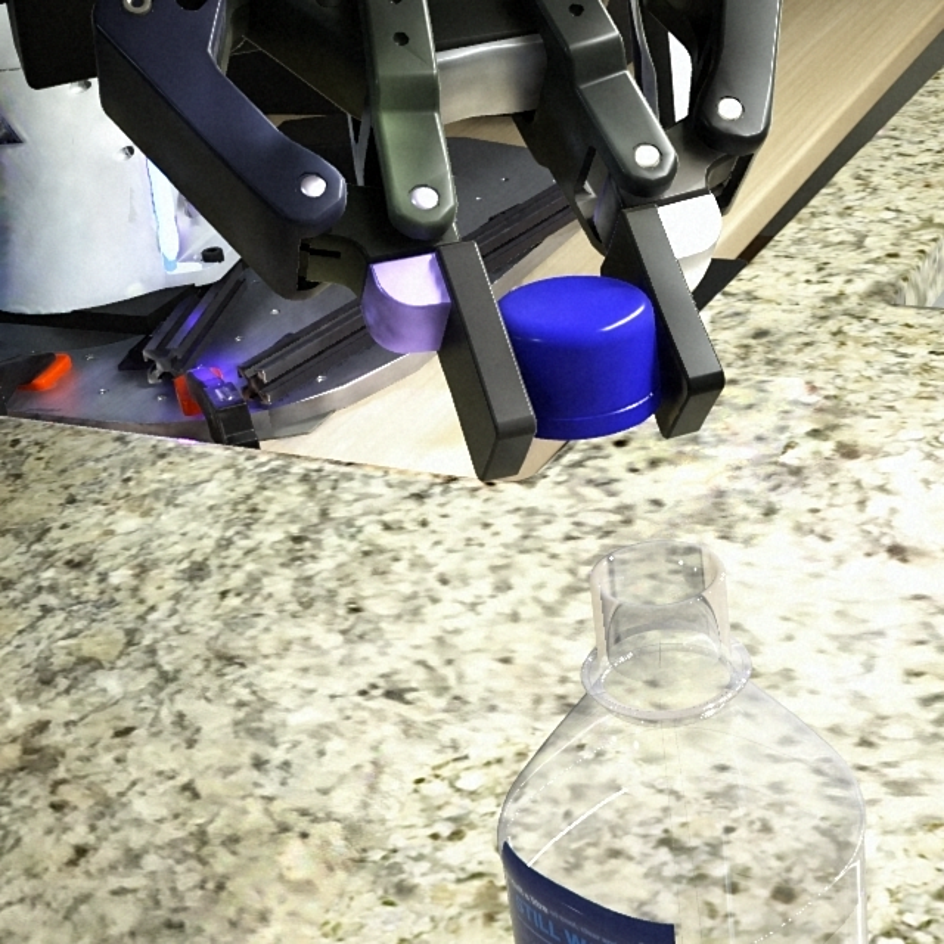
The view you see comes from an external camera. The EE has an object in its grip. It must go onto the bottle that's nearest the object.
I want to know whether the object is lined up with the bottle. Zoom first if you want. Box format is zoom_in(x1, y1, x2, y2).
zoom_in(380, 190, 930, 740)
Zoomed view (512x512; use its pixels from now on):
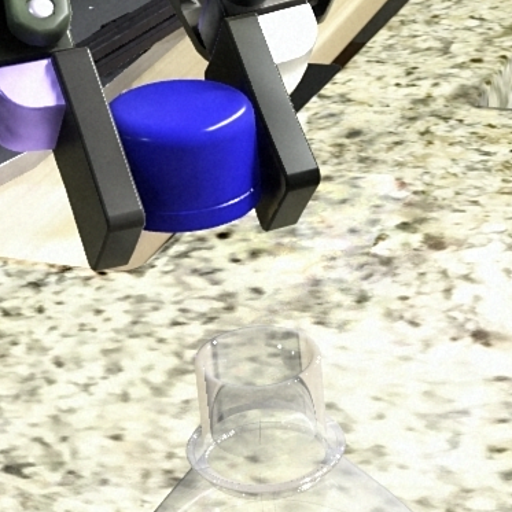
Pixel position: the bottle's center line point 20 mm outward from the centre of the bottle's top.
(249, 268)
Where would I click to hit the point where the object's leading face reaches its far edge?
(180, 167)
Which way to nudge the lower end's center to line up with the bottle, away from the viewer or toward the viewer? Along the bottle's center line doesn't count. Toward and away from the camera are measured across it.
toward
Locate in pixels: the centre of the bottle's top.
(257, 357)
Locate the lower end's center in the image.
(182, 199)
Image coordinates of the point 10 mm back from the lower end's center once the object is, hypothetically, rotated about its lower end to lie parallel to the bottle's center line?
(177, 151)
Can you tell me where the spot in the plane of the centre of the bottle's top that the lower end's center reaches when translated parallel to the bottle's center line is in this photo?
(200, 359)
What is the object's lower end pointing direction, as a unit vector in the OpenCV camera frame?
[0.09, 0.89, 0.45]
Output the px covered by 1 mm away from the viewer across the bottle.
2.6
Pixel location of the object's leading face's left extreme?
(104, 204)
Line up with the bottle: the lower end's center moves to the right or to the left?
right
